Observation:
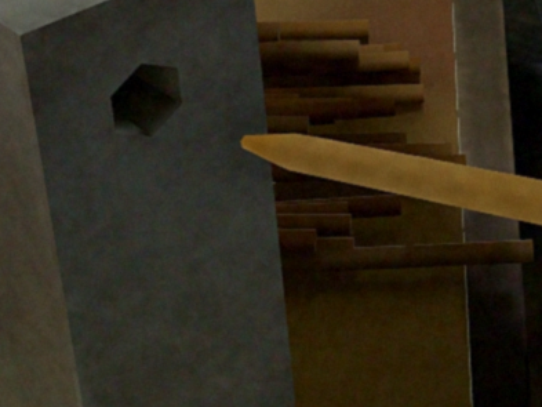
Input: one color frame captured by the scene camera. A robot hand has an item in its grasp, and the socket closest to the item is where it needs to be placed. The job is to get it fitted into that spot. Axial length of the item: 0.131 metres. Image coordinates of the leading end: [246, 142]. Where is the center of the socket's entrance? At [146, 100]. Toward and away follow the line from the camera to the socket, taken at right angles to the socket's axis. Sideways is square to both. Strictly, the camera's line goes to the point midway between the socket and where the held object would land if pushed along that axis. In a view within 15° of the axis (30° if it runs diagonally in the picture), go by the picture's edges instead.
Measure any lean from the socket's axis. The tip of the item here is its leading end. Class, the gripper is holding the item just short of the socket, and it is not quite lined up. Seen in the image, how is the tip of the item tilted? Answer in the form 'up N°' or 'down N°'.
down 11.4°
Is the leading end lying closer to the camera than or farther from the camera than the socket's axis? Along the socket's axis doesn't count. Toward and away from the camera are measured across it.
Farther
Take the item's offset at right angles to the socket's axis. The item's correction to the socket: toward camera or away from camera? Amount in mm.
Toward camera, 1 mm.
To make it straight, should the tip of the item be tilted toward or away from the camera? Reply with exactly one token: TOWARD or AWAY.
TOWARD
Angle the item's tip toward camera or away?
toward
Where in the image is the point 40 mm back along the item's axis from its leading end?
[511, 196]
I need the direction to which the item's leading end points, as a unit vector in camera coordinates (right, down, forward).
[-0.64, -0.07, 0.77]
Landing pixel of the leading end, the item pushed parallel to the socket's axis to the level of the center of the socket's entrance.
[163, 91]
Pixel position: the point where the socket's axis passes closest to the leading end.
[229, 152]
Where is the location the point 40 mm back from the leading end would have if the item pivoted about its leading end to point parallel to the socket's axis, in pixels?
[518, 310]
